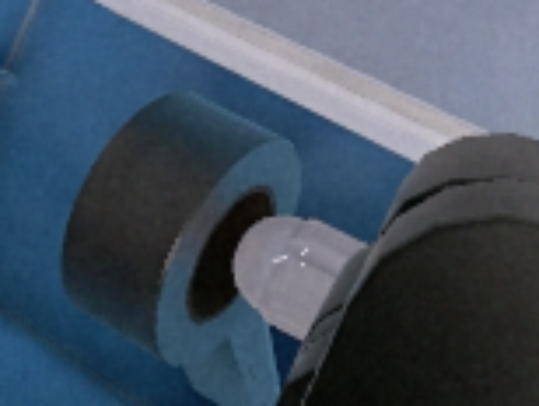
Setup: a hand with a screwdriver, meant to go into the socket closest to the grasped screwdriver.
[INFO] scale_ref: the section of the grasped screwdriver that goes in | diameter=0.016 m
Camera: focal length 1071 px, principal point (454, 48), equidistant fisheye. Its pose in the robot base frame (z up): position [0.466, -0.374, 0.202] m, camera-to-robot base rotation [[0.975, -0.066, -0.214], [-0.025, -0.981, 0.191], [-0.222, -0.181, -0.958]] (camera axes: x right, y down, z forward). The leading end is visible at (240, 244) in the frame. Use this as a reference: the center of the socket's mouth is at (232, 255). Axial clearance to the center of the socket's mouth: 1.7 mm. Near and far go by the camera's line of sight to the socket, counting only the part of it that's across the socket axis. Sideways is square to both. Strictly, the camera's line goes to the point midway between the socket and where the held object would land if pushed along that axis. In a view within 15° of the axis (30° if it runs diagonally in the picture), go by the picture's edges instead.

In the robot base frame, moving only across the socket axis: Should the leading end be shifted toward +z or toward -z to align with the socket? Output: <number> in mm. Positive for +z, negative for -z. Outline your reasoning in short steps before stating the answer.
Move toward the bottom of the picture ≈ 2.0 mm, along [-0.44, -0.88, 0.19]
Move away from the viewer ≈ 3.5 mm, along [-0.09, -0.17, -0.98]
z: 2.0 × 0.19 + 3.5 × -0.98 = -3.0 mm
Final answer: -3.0
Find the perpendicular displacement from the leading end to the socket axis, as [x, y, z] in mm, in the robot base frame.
[-1.2, -2.3, -3.1]
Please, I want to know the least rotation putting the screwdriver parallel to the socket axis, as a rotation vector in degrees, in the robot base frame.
[-4, -9, 1]
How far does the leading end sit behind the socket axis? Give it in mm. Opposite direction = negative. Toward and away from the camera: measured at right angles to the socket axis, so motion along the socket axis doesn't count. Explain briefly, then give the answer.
Leading end at (240, 244), socket at (232, 255)
Gap along the axis ≈ 1.7 mm
Pushed straight in, it lands at (231, 238)
Its miss has a component of 9.2 px toward the viewer
Scale that way ≈ 2.61 px/mm
Offset = 9.2 / 2.61 = 3.5 mm
Final answer: -3.5
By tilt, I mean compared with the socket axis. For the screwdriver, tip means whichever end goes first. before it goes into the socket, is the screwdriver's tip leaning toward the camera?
yes
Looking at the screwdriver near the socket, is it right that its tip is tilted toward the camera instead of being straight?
Yes
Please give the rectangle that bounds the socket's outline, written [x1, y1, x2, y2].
[190, 192, 271, 317]
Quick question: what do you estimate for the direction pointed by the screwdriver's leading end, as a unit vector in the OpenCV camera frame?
[-0.90, -0.42, 0.11]
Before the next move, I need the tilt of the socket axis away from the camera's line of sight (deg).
68 degrees
